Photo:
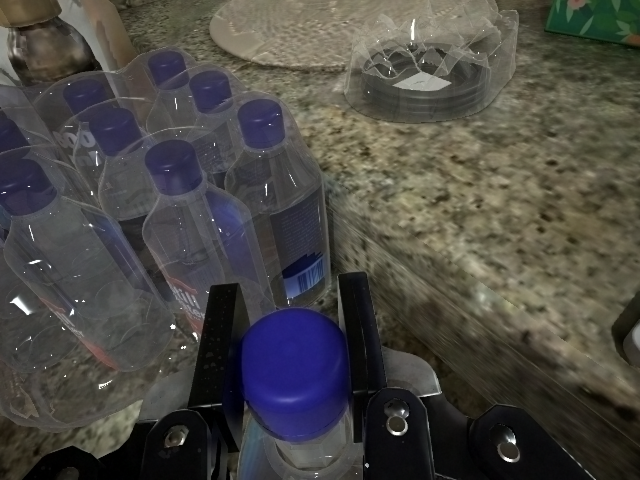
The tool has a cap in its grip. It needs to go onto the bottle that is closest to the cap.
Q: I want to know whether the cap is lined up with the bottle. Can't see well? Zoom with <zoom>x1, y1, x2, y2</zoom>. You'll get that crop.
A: <zoom>210, 310, 380, 480</zoom>
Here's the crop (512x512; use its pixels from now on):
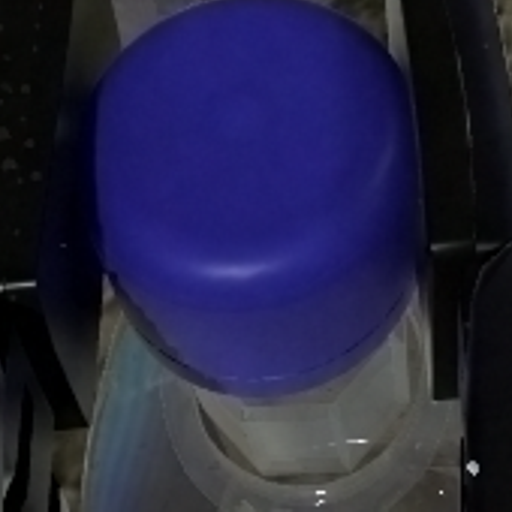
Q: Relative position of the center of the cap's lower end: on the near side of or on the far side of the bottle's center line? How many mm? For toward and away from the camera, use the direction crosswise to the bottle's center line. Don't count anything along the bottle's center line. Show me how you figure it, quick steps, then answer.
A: Leading end at (269, 235), bottle at (289, 299)
Gap along the axis ≈ 12.0 mm
Pushed straight on, it lands at (281, 286)
Its miss has a component of 15.2 px to the far side
Scale that way ≈ 9.91 px/mm
Offset = 15.2 / 9.91 = 1.5 mm
Answer: far side, 1.5 mm
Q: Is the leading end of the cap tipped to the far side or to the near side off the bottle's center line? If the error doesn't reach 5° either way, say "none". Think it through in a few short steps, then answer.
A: Leading end at (269, 235)
20 mm back along its center line: (241, 119)
If it were straight, that would be at (242, 132)
The difference has a component of 12.3 px to the far side
At about 10.94 px/mm, that's 12.3 / 10.94 = 1.1 mm
Its top leans asin(1.1 / 20) = 3° that way, so its leading end points to the near side
Answer: none
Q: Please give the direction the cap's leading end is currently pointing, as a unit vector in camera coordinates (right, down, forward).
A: [0.08, 0.73, 0.68]
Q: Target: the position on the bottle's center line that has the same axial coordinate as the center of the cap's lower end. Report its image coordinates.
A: (277, 250)
